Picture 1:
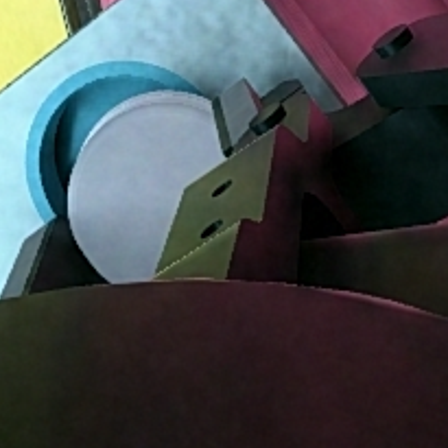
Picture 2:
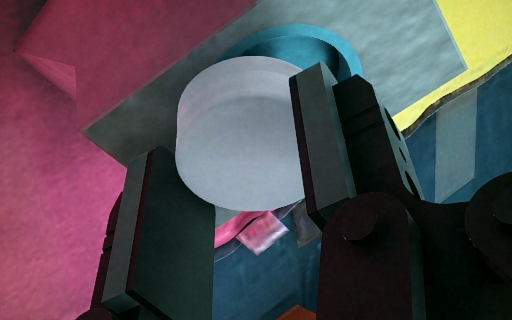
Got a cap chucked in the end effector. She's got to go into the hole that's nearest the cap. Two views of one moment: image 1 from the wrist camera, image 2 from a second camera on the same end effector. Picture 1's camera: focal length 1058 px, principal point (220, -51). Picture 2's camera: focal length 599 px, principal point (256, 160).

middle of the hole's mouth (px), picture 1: (128, 166)
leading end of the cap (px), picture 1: (167, 182)
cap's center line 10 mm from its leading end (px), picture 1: (166, 195)
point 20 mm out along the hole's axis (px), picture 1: (98, 199)
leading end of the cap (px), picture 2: (252, 115)
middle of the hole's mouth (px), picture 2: (282, 99)
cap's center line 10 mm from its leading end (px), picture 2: (253, 147)
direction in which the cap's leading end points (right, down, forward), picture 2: [-0.04, -0.73, 0.69]
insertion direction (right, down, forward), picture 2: [-0.23, -0.67, 0.70]
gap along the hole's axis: 5.8 mm
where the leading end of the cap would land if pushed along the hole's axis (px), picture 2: (246, 99)
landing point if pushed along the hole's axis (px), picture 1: (174, 173)
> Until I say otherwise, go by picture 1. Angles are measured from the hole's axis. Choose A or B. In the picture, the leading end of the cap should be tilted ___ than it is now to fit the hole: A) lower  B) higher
B
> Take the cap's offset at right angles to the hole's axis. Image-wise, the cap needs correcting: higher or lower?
Higher
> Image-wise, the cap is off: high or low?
Low
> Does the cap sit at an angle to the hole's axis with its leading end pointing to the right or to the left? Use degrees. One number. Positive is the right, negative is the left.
-11
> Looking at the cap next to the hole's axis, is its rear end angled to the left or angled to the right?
right
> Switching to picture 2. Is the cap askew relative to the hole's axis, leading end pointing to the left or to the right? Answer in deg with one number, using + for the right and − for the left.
12
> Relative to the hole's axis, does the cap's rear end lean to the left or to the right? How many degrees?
12 degrees left
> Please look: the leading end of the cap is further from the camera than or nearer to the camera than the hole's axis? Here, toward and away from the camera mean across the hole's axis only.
nearer
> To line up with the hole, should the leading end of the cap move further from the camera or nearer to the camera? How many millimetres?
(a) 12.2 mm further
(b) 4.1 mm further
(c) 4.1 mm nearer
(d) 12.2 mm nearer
b
